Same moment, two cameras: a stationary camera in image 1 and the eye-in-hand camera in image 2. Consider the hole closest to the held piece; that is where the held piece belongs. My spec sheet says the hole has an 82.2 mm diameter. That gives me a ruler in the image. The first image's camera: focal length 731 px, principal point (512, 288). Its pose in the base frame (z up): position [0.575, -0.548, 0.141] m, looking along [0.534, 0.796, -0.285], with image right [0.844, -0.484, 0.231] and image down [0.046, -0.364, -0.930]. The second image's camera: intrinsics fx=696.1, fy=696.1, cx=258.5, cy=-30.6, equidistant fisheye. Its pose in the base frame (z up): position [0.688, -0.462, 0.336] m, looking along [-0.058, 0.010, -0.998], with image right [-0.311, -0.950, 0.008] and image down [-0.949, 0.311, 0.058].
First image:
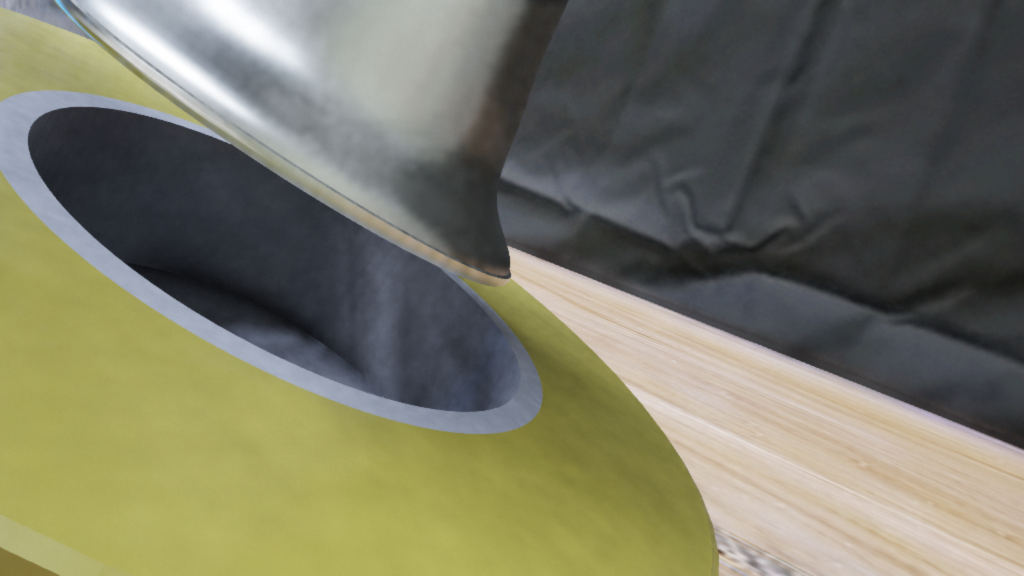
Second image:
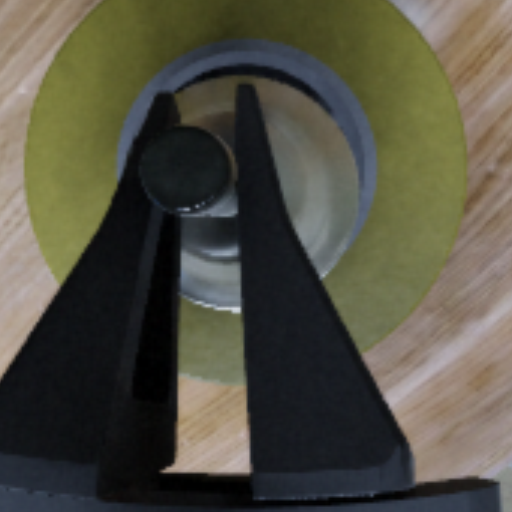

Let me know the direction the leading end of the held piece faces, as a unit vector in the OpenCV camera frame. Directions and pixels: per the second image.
[0.04, 0.34, 0.94]

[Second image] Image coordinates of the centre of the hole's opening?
(247, 167)

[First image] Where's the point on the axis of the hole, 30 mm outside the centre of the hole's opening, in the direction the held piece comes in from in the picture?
(405, 88)

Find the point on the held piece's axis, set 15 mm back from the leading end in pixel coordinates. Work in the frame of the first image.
(356, 66)

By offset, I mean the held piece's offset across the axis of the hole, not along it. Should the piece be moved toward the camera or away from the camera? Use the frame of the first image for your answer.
toward the camera

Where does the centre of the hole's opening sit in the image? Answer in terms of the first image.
(310, 248)

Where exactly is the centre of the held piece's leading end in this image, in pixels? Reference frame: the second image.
(238, 192)

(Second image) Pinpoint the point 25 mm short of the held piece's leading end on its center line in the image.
(232, 190)

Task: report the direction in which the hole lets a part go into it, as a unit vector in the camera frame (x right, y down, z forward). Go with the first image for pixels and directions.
[-0.55, 0.81, 0.21]

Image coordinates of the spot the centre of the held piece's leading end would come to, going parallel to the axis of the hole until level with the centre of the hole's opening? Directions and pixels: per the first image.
(264, 217)

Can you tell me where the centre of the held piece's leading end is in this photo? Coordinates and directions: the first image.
(304, 146)

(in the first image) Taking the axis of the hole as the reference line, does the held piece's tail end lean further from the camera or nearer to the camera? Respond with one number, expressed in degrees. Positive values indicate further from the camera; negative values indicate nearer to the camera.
5

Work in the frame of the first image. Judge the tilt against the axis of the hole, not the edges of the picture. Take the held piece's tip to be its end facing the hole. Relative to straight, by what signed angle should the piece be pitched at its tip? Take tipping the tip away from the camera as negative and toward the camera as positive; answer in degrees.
-5°

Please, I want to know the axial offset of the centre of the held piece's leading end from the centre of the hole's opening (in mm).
13.6

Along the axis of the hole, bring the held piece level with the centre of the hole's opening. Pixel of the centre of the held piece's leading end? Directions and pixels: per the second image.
(238, 191)

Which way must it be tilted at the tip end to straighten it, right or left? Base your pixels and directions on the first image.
right

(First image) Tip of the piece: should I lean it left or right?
Right.
